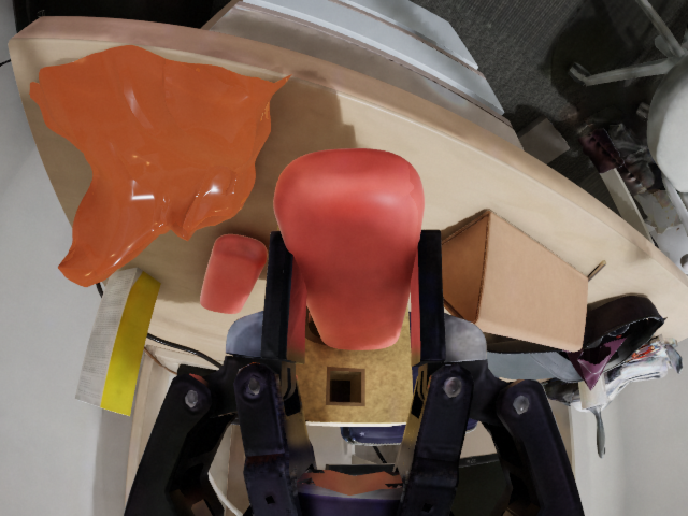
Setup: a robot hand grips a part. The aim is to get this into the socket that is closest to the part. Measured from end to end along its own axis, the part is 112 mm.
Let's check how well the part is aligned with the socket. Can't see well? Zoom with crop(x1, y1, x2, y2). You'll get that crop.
crop(280, 60, 680, 460)
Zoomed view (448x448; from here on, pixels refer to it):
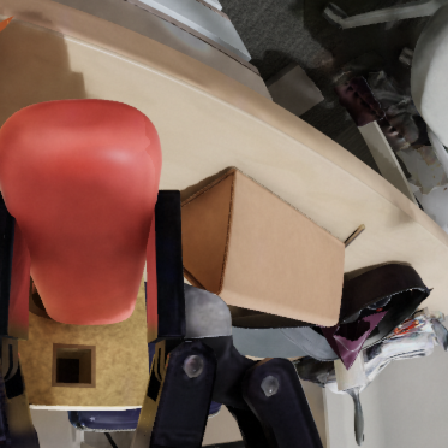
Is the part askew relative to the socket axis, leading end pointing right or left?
Right
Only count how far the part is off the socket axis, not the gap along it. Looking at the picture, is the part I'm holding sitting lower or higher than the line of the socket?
lower
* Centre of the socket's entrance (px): (75, 293)
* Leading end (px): (89, 301)
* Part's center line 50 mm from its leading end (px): (85, 253)
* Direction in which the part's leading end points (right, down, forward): [0.07, 0.52, 0.85]
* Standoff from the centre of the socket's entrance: 6.6 mm
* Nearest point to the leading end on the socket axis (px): (78, 289)
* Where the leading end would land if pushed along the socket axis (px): (86, 306)
